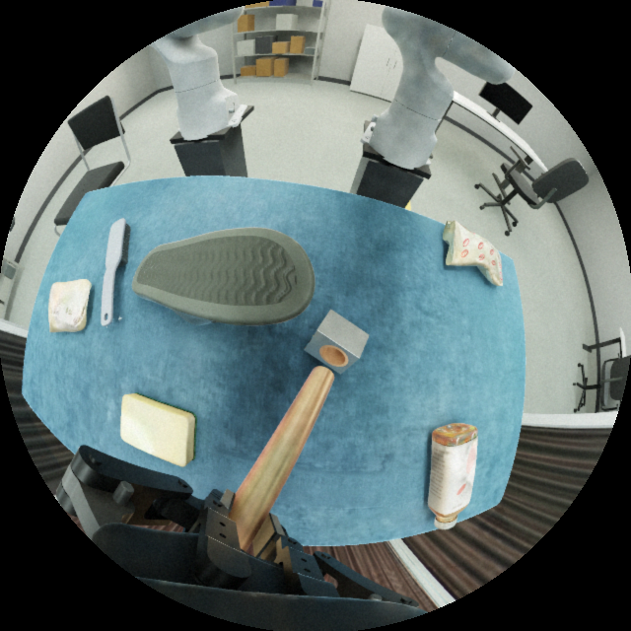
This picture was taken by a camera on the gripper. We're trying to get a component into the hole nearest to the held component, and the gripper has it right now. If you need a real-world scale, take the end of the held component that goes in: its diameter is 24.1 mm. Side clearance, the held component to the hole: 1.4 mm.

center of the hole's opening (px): (333, 356)
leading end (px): (323, 374)
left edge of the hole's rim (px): (322, 350)
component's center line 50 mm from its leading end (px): (303, 413)
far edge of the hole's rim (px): (330, 362)
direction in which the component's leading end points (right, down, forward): [0.36, -0.46, 0.81]
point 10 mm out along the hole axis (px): (330, 363)
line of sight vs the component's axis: 48 degrees
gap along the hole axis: 29.1 mm
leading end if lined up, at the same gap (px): (322, 376)
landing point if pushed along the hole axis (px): (334, 354)
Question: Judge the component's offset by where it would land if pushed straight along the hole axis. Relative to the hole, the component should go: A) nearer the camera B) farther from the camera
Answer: B
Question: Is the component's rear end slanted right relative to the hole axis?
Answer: yes
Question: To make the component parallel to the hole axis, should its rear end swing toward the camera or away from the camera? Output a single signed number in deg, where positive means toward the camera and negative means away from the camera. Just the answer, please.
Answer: -12
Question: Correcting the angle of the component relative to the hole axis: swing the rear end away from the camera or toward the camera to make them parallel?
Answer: away
